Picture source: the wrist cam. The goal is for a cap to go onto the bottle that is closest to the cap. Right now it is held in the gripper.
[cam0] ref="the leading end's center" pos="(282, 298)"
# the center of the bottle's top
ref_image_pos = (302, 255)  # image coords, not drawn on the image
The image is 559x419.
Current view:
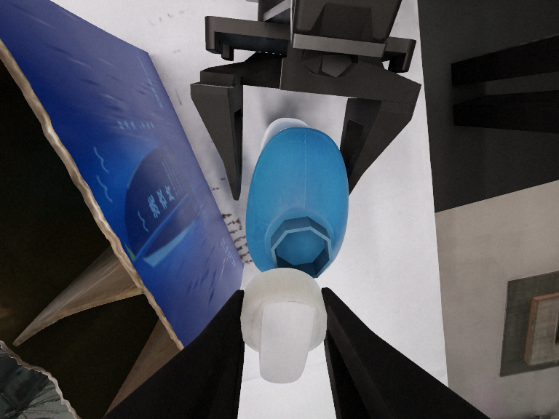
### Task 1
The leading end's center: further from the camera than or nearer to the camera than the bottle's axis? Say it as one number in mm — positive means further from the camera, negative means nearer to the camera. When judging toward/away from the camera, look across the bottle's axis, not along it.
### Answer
14

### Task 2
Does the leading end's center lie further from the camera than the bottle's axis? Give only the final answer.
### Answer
yes

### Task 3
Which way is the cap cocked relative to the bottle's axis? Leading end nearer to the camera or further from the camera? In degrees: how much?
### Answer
5° nearer

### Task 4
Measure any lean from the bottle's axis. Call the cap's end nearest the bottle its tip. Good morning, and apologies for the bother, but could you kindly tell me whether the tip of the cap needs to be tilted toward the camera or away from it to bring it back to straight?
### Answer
Away

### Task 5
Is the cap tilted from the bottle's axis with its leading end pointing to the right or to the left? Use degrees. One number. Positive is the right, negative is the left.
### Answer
1

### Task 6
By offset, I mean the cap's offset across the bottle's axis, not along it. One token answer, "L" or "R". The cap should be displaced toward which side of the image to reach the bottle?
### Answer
R

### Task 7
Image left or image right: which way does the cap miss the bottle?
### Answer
Image left

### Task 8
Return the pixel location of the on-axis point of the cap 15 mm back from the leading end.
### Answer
(284, 330)

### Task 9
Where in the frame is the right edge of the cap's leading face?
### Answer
(322, 294)

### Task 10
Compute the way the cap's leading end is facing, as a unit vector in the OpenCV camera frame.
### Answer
[-0.02, -0.44, 0.90]

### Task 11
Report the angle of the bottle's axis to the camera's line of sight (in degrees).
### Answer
31

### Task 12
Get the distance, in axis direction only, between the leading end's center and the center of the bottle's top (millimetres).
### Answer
9
